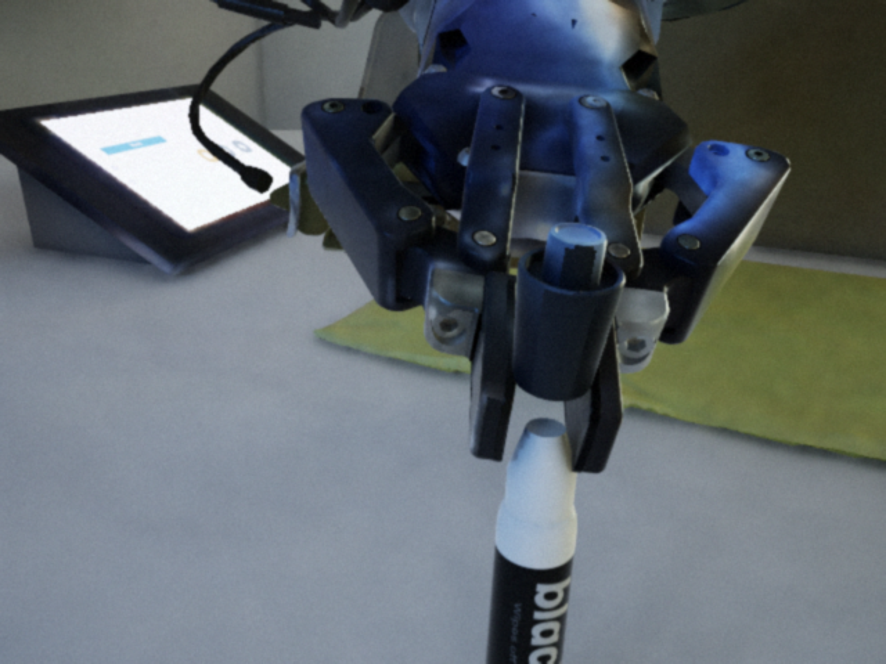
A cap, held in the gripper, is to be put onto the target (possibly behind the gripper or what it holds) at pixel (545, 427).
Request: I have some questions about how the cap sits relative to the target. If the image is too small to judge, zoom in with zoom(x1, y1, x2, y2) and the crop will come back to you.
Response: zoom(400, 230, 670, 500)
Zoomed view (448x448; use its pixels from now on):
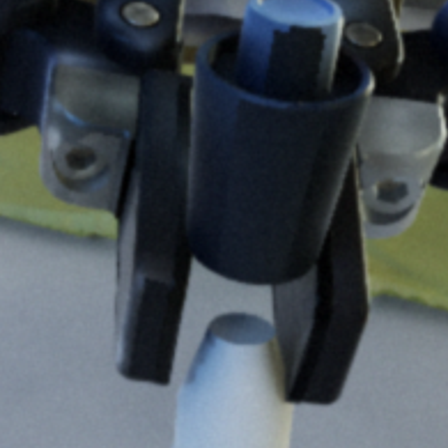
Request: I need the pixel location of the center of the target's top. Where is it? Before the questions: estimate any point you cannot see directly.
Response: [242, 328]
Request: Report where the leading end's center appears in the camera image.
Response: [250, 247]
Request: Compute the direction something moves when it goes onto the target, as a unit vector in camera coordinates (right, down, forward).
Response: [-0.03, 0.92, 0.38]
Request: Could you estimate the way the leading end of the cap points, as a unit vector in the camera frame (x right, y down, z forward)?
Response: [-0.08, 0.85, 0.51]
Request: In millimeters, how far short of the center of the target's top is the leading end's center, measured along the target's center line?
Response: 12 mm
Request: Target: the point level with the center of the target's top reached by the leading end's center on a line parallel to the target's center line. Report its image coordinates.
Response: [242, 340]
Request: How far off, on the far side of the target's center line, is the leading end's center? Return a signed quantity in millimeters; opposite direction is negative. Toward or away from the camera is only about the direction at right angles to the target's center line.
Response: -3
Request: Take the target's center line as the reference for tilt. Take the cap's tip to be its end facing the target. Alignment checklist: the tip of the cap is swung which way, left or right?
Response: left
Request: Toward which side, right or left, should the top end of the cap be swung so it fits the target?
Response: left
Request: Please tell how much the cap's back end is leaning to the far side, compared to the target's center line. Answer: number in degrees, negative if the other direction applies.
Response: -8
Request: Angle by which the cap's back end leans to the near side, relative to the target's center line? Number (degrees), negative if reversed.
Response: 8
